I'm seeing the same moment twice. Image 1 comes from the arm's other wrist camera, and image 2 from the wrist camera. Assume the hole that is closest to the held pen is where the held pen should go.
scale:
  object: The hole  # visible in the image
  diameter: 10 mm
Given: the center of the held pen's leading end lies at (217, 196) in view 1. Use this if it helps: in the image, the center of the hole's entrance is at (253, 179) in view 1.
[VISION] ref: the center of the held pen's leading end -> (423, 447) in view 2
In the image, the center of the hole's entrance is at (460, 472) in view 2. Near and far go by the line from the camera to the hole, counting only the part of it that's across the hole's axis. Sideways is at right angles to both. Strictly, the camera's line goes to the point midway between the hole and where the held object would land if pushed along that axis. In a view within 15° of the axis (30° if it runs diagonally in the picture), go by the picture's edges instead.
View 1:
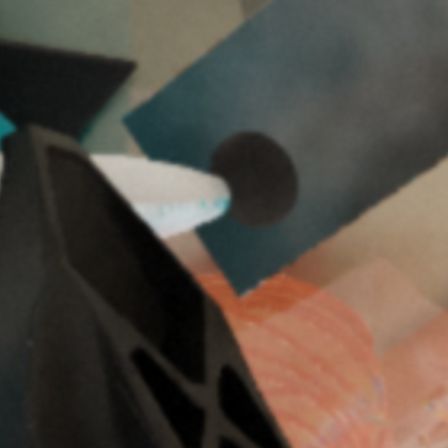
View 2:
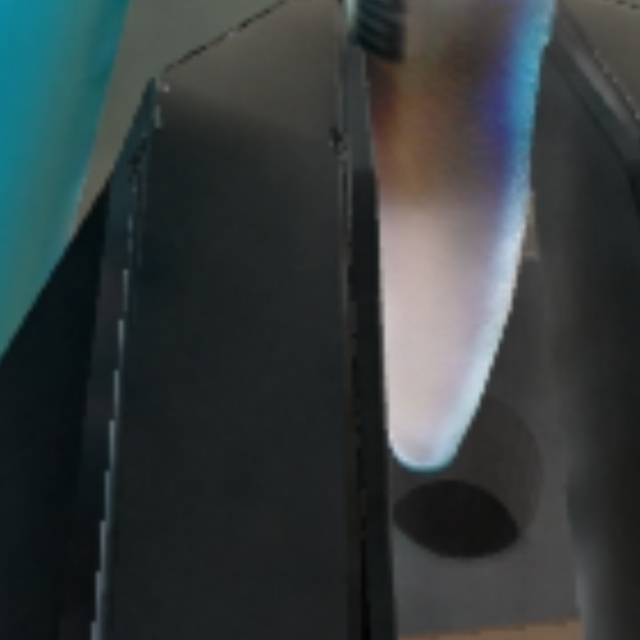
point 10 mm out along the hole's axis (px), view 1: (207, 205)
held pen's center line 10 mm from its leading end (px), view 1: (160, 199)
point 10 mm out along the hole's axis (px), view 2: (467, 421)
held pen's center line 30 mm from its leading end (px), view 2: (444, 129)
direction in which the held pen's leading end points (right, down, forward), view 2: [0.01, 0.74, 0.68]
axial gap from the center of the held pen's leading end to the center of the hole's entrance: 3.9 mm
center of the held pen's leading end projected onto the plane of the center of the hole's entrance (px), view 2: (422, 466)
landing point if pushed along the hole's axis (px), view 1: (234, 186)

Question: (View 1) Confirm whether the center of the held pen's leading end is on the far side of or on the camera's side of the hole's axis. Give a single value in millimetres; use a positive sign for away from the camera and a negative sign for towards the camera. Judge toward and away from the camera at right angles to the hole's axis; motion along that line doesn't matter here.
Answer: 2.3

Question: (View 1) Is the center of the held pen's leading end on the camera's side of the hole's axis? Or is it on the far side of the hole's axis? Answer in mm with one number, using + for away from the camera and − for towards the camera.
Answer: 2.3

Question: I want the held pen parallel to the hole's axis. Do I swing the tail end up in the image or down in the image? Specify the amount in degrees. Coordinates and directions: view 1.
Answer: down, 13 degrees

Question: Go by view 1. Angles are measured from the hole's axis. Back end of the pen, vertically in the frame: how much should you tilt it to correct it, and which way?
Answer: 13°, down

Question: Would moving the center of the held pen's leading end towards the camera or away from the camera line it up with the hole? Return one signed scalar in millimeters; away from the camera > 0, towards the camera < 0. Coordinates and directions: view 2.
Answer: 0.0
